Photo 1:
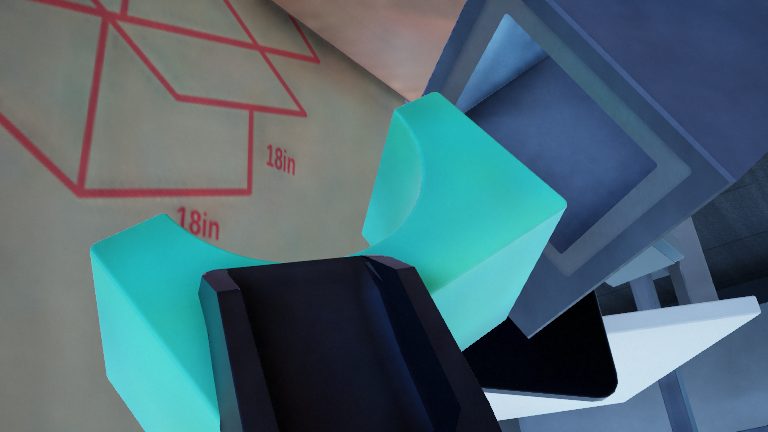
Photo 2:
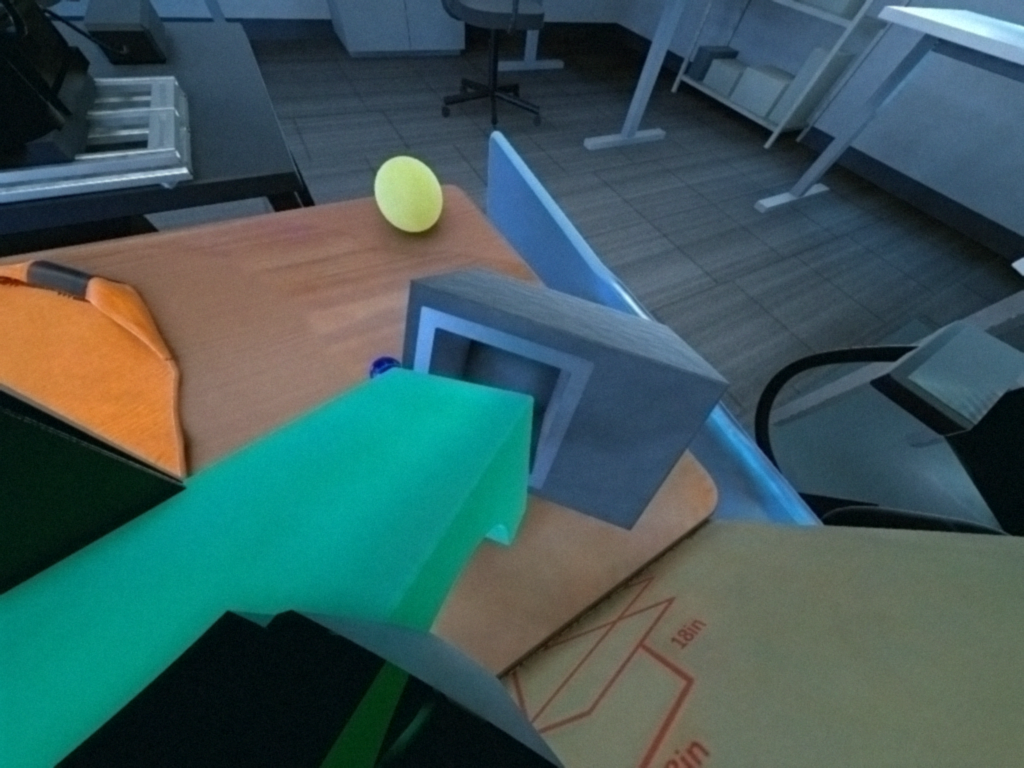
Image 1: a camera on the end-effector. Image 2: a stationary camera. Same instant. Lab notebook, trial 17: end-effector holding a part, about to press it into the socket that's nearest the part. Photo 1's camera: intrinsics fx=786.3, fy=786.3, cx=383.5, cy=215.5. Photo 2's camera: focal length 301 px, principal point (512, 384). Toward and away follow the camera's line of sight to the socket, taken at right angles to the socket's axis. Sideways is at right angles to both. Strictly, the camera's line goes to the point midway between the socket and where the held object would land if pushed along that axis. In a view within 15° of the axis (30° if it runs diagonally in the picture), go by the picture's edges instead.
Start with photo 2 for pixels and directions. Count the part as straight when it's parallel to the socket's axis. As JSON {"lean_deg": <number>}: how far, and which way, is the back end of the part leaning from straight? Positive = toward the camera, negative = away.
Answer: {"lean_deg": -6}

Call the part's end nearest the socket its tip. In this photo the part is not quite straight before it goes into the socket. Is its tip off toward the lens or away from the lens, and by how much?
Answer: Toward the lens, 6°

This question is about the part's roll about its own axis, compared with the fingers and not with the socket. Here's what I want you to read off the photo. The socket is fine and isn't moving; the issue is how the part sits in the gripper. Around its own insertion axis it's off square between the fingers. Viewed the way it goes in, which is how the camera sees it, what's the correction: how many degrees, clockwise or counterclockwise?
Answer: 8 degrees clockwise

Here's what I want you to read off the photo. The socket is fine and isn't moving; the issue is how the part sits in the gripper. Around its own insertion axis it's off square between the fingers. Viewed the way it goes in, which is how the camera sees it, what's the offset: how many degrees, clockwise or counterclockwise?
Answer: 8 degrees counterclockwise

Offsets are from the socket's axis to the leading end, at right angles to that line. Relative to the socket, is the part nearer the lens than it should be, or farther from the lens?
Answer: Nearer

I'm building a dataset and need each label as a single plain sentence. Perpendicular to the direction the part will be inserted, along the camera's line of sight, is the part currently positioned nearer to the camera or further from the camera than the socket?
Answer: It is positioned nearer to the camera.

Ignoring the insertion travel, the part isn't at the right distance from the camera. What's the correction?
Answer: Move it farther from the camera.

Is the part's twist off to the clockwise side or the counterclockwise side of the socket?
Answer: counterclockwise

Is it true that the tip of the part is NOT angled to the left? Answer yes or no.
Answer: yes

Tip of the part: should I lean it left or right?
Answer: Left.
